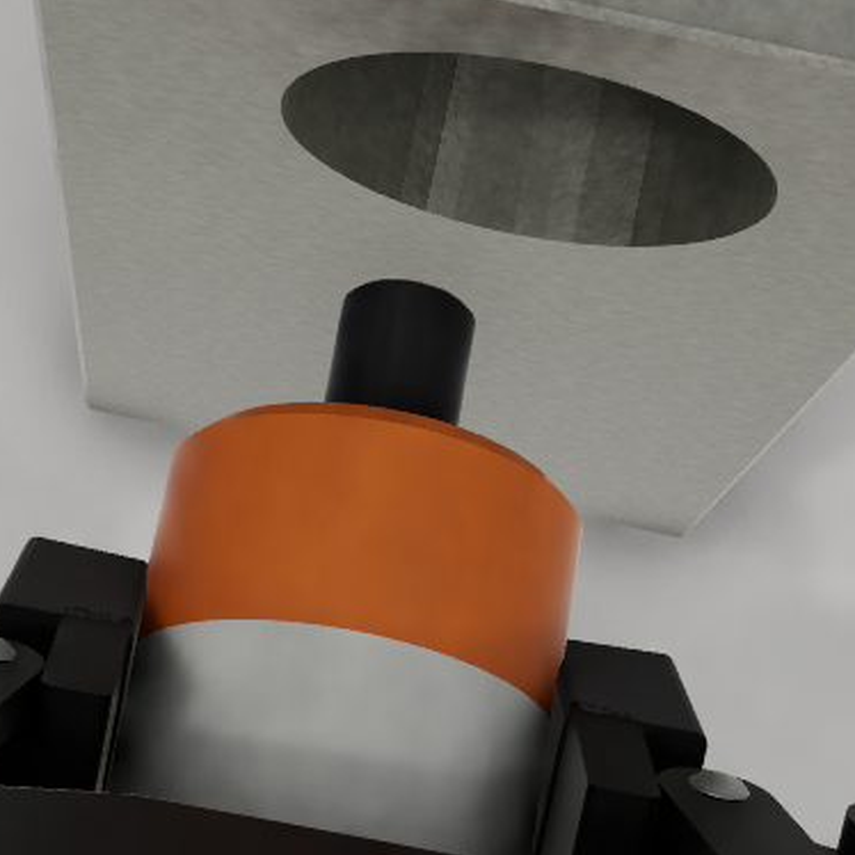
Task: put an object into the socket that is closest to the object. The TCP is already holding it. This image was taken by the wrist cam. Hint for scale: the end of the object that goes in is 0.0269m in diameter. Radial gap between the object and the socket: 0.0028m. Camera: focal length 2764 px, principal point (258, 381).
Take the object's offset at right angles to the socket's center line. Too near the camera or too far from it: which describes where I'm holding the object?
Too far from it.
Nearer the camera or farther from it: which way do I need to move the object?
Nearer the camera.
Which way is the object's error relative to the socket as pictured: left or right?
Left
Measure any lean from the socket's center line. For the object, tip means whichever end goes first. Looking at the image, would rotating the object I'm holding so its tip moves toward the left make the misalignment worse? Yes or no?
Yes
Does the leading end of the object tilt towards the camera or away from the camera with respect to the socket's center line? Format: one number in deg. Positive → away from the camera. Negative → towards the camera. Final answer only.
+10
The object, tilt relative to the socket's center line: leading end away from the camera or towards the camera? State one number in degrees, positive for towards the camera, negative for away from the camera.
-10
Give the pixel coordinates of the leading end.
(410, 306)
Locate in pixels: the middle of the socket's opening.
(525, 156)
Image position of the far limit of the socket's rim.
(506, 232)
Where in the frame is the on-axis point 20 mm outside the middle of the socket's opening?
(465, 450)
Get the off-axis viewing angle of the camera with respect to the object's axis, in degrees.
64
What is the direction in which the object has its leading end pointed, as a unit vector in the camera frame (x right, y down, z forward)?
[0.18, -0.89, 0.41]
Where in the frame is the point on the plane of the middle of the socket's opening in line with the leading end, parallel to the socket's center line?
(437, 179)
